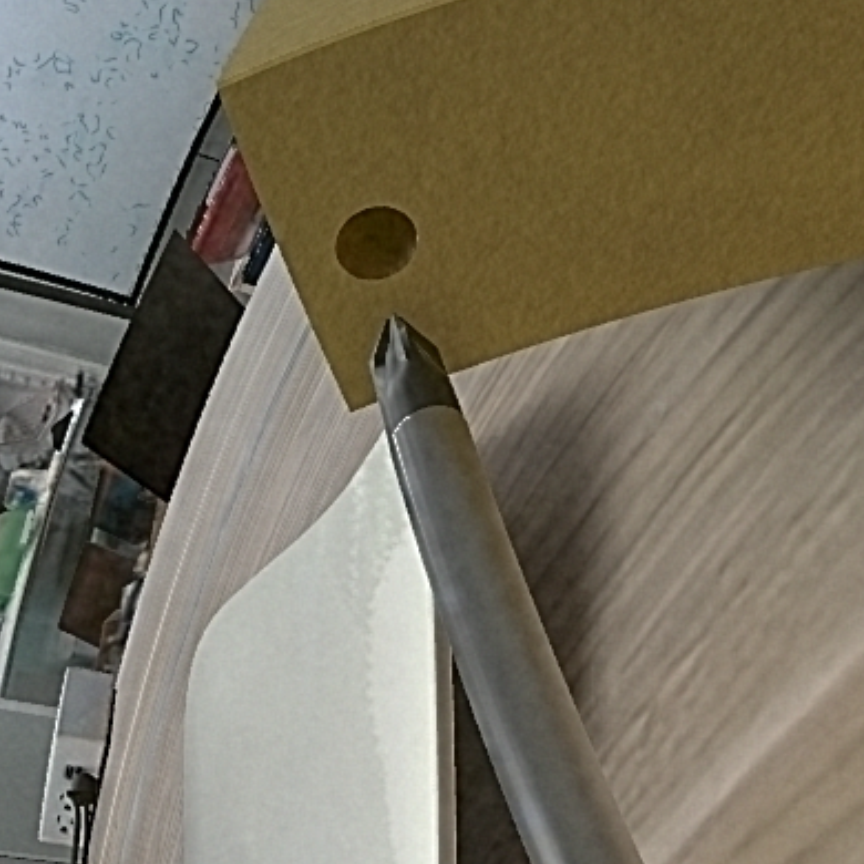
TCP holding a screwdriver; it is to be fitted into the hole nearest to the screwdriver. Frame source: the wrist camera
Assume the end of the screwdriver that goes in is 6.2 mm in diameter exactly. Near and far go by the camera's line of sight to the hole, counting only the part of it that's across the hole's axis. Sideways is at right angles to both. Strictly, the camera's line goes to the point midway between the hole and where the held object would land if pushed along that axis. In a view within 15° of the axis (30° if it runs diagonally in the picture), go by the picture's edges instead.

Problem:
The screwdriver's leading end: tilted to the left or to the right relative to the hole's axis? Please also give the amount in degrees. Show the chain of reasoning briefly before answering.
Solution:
Leading end at [393, 319]
30 mm back along its center line: [478, 580]
If it were straight, that would be at [389, 560]
The difference has a component of 90.1 px to the right
At about 14.71 px/mm, that's 90.1 / 14.71 = 6.1 mm
Its rear end leans asin(6.1 / 30) = 12° that way, so its leading end points to the left
=> Left, 12°

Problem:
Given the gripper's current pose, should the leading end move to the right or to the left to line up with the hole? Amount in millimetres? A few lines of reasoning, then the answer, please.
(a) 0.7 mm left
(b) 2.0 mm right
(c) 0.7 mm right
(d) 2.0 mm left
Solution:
Leading end at [393, 319], hole at [376, 243]
Gap along the axis ≈ 5.1 mm
Pushed straight in, it lands at [395, 289]
Its miss has a component of 23.3 px to the right
Scale that way ≈ 11.51 px/mm
Offset = 23.3 / 11.51 = 2.0 mm
=> d

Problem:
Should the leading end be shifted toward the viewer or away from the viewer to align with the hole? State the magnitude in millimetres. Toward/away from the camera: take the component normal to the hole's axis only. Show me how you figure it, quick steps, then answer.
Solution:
Leading end at [393, 319], hole at [376, 243]
Gap along the axis ≈ 5.1 mm
Pushed straight in, it lands at [395, 289]
Its miss has a component of 46.7 px away from the viewer
Scale that way ≈ 10.37 px/mm
Offset = 46.7 / 10.37 = 4.5 mm
=> Toward, 4.5 mm

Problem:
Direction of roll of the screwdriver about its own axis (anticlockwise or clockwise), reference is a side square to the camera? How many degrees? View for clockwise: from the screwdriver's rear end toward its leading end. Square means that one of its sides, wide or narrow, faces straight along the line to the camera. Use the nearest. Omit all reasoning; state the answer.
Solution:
Anticlockwise, 32°

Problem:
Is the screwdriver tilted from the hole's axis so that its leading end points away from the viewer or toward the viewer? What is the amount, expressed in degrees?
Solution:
Toward, 6°

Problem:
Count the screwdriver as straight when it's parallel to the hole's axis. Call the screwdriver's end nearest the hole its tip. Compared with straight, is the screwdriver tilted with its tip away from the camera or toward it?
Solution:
It's tilted with its tip toward the camera.
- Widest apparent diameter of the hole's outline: 84 px
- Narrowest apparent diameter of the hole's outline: 72 px
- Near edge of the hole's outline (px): [380, 205]
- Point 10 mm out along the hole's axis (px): [370, 302]
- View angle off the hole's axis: 27°
